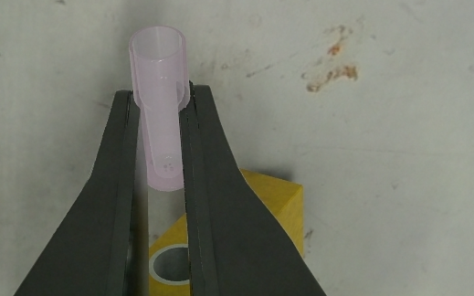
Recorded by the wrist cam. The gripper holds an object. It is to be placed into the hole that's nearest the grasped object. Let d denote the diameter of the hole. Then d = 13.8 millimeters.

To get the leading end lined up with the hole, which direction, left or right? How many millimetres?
0 mm
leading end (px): [168, 170]
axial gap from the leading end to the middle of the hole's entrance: 29 mm
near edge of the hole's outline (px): [181, 281]
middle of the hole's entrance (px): [179, 263]
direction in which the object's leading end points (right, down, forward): [0.05, 0.69, 0.72]

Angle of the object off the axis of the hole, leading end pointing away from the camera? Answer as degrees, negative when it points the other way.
17

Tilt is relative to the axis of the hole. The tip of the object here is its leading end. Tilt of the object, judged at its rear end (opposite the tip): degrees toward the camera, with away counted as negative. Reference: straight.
17°
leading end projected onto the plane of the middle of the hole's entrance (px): [179, 263]
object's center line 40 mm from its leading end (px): [157, 41]
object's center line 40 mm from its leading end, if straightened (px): [151, 14]
